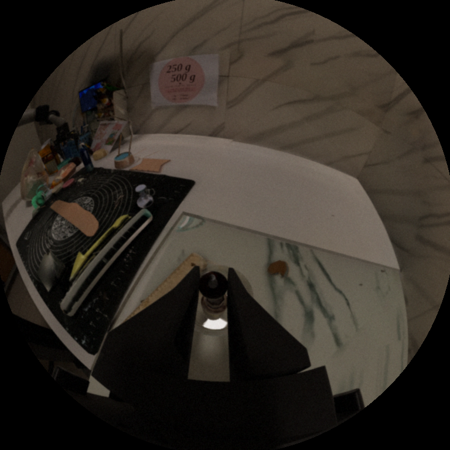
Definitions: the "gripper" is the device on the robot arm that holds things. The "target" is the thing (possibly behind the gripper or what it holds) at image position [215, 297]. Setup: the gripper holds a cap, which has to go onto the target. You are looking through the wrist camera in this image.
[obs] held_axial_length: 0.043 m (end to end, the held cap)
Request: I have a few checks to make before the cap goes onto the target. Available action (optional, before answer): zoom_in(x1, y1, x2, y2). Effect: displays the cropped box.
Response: zoom_in(180, 210, 280, 310)
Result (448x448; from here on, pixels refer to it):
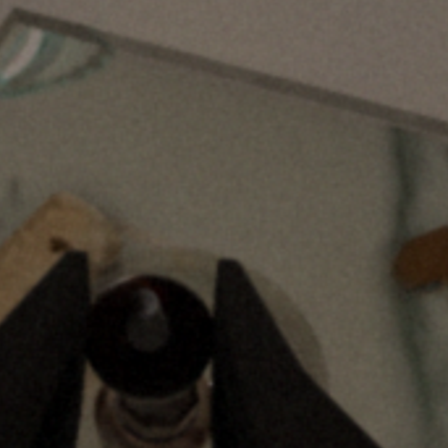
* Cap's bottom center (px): [150, 346]
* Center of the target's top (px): [158, 390]
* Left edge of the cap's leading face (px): [91, 342]
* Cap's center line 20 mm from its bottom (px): [147, 329]
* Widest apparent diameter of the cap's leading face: 118 px
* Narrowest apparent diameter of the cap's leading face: 113 px
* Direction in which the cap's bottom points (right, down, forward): [-0.05, 0.50, 0.87]
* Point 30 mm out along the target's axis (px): [162, 340]
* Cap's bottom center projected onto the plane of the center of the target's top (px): [149, 370]
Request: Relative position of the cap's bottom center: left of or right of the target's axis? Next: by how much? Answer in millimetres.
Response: 2 mm left
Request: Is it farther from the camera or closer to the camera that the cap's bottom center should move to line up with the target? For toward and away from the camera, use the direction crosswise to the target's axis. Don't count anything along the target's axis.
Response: Closer
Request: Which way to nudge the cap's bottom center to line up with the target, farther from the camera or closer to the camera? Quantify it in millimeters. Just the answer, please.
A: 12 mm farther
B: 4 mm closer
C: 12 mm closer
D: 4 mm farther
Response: B
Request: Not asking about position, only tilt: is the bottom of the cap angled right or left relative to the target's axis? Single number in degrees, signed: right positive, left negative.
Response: 1
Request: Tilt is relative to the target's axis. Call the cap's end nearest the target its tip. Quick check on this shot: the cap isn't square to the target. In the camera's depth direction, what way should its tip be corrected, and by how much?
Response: Toward the camera, 11°
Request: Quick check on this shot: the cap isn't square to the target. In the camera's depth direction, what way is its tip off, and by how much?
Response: Away from the camera, 11°
